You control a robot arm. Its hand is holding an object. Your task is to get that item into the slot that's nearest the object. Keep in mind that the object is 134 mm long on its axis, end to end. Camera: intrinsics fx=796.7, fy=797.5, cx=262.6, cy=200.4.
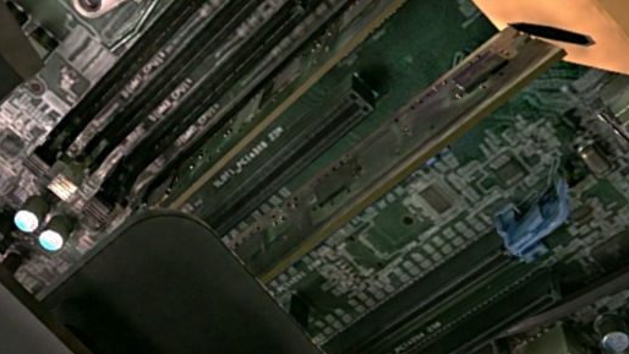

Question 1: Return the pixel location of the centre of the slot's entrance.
(546, 32)

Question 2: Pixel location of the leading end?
(534, 38)

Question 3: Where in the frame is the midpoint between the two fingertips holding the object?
(183, 331)

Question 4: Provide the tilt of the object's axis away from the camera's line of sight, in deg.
79°

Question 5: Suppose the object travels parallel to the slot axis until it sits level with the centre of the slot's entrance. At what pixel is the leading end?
(542, 30)

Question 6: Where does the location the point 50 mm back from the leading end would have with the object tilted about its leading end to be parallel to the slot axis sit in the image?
(352, 224)

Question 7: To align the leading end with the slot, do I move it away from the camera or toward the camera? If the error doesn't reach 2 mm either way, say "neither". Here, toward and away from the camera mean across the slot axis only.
neither

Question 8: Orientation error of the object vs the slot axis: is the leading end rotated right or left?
right

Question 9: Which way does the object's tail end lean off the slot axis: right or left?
left

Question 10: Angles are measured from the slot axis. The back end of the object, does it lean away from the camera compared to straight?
Yes
